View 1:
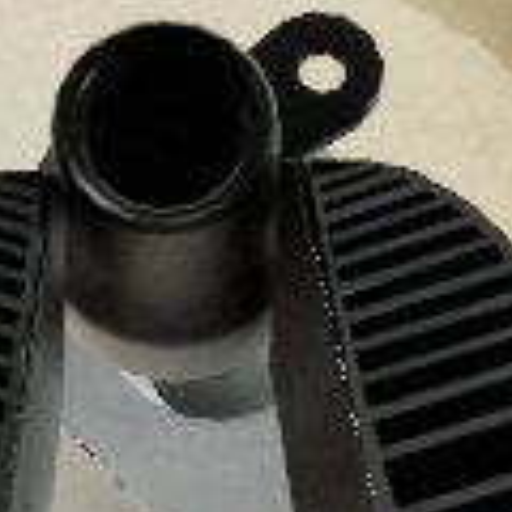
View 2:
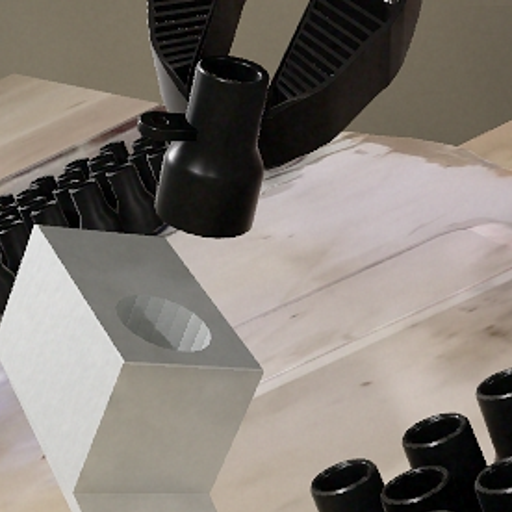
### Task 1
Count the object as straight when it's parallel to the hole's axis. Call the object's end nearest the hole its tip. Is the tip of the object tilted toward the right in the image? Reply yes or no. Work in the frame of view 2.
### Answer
yes

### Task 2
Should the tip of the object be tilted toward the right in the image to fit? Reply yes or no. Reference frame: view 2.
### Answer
no

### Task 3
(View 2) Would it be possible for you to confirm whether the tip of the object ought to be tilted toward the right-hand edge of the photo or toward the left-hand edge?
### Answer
It ought to be tilted toward the left-hand edge.

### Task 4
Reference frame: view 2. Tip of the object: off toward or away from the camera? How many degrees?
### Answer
Away, 3.0°

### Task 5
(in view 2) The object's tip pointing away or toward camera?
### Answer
away

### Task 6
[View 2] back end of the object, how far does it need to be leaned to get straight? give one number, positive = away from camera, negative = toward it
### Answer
+3.0°
